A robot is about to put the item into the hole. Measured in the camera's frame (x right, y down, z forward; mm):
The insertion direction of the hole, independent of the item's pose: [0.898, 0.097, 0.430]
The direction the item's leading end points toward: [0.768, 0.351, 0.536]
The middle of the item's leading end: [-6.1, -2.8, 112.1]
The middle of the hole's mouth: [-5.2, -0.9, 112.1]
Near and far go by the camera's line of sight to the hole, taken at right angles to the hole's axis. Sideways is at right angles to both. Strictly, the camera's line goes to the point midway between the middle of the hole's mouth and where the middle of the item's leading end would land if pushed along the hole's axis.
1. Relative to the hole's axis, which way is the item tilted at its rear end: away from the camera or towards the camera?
towards
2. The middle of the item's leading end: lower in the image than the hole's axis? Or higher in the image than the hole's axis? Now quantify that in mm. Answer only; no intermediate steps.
higher, 2 mm
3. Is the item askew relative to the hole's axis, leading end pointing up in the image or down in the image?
down
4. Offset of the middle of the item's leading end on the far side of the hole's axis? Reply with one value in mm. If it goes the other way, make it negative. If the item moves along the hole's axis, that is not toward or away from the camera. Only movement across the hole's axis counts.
0
